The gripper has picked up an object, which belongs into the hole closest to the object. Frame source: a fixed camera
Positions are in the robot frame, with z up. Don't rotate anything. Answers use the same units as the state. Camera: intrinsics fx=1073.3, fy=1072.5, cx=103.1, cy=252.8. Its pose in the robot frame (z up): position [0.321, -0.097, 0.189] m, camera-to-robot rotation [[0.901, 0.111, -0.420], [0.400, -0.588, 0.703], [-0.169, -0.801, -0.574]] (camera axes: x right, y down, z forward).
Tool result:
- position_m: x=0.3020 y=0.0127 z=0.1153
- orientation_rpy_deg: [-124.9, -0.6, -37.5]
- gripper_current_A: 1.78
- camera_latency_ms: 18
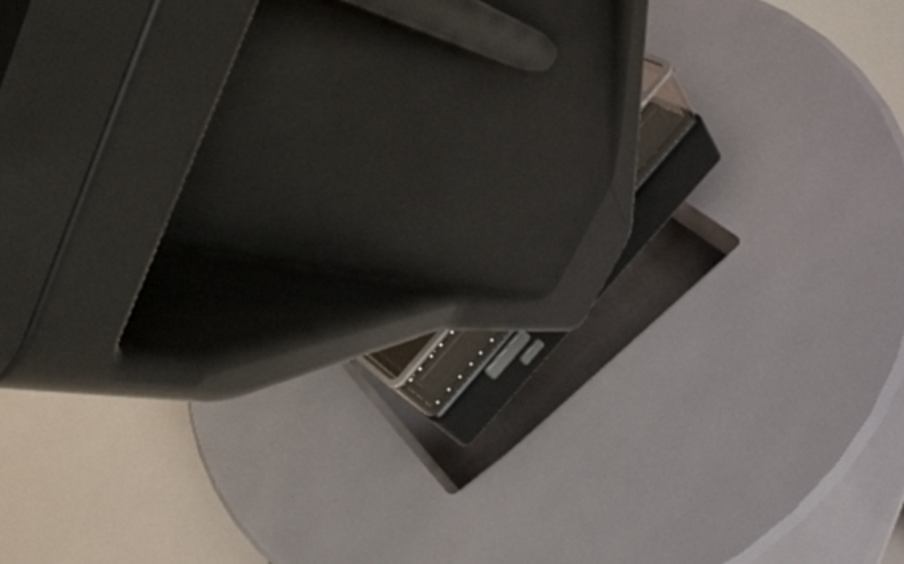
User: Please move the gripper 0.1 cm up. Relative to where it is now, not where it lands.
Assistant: x=0.0000 y=0.0000 z=0.0010
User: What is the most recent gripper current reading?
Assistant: 1.78 A
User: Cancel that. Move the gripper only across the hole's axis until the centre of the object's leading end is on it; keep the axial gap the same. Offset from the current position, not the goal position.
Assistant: x=-0.0015 y=-0.0011 z=-0.0012
